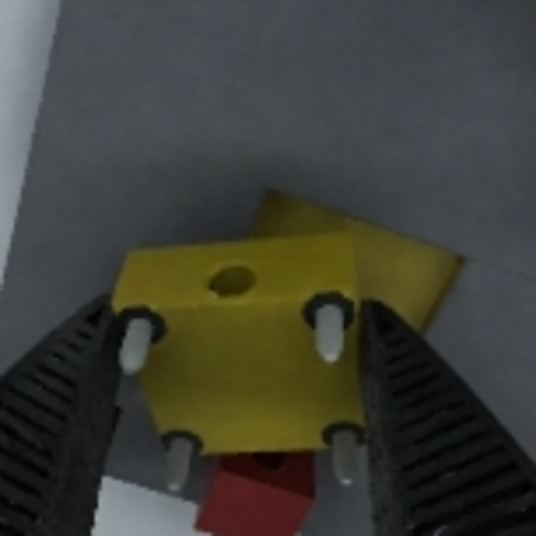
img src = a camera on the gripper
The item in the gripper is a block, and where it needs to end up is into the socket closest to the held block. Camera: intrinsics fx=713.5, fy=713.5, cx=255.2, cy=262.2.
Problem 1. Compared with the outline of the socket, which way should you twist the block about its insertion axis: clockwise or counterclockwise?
Twist it clockwise.
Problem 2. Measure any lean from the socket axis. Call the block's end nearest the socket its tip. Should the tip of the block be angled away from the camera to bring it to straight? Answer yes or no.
yes
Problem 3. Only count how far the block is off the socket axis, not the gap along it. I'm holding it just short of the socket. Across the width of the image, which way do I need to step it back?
To the right.
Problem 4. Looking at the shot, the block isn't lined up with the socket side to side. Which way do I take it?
Right
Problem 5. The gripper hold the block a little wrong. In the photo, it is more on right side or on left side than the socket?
Left side
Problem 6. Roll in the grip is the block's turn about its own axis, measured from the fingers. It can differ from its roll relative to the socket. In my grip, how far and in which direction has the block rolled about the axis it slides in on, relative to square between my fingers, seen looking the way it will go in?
9° counterclockwise
